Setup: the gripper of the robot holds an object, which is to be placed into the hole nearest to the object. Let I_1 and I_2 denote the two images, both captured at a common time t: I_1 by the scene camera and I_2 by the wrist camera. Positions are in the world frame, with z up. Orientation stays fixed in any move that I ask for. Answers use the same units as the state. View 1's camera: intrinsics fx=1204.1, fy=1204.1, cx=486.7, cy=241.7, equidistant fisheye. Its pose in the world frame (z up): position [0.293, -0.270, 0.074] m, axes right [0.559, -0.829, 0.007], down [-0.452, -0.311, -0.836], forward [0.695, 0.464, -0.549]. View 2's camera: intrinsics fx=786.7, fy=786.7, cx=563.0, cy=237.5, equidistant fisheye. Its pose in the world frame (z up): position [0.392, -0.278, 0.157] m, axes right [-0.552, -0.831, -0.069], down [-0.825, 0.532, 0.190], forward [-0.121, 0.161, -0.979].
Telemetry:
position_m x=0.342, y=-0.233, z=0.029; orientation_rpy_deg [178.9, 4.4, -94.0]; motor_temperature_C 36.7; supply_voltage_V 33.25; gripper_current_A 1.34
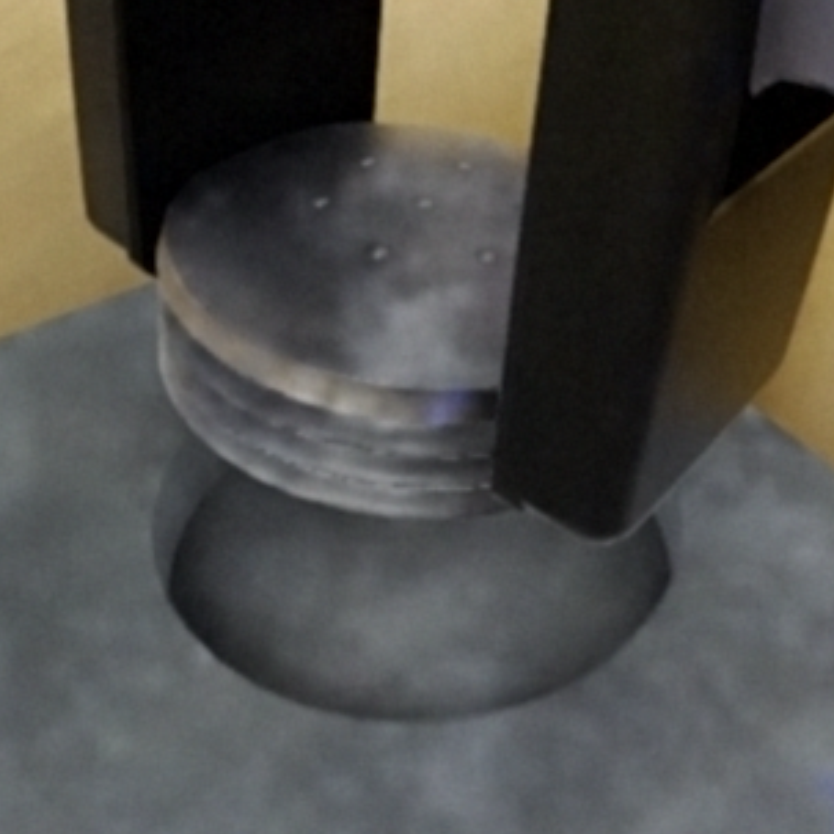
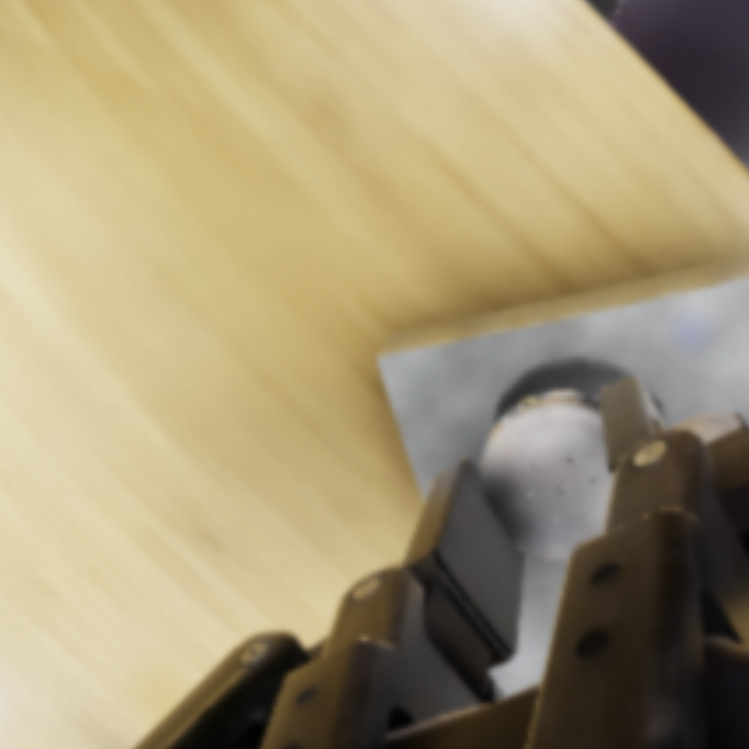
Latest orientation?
[178.9, 4.4, -94.0]

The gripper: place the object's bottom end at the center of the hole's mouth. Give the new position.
x=0.341, y=-0.234, z=0.017

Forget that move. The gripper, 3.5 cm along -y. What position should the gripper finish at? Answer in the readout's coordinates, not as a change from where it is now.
x=0.342, y=-0.268, z=0.029
